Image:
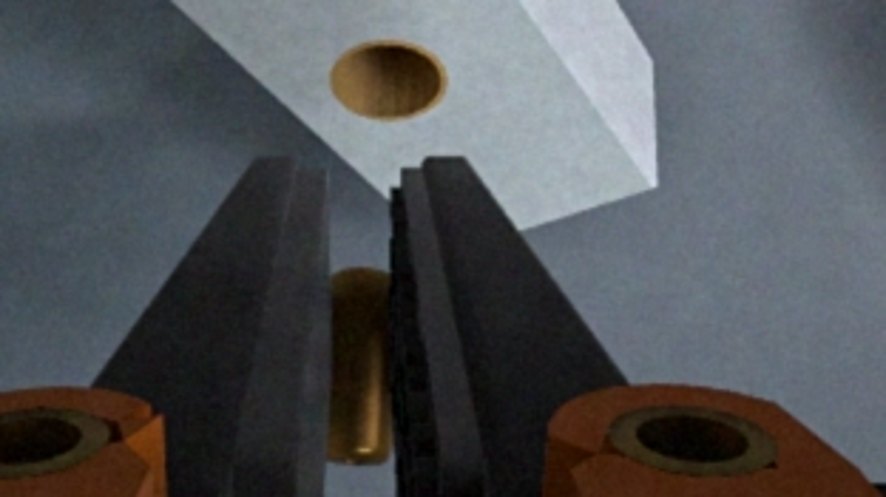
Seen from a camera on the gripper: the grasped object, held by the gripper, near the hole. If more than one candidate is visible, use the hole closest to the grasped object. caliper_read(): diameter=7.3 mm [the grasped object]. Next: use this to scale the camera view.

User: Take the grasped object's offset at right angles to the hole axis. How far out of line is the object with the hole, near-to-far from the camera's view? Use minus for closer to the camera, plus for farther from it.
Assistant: +2.9 mm

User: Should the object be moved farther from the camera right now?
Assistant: No

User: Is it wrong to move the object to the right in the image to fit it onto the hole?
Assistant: No

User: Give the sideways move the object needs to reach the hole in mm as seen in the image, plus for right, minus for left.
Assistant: +1.6 mm

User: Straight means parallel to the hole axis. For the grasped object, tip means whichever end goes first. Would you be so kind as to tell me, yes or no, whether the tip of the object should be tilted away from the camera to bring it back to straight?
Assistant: Yes

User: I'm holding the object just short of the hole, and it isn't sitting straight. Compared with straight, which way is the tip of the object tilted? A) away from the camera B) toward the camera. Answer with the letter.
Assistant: B
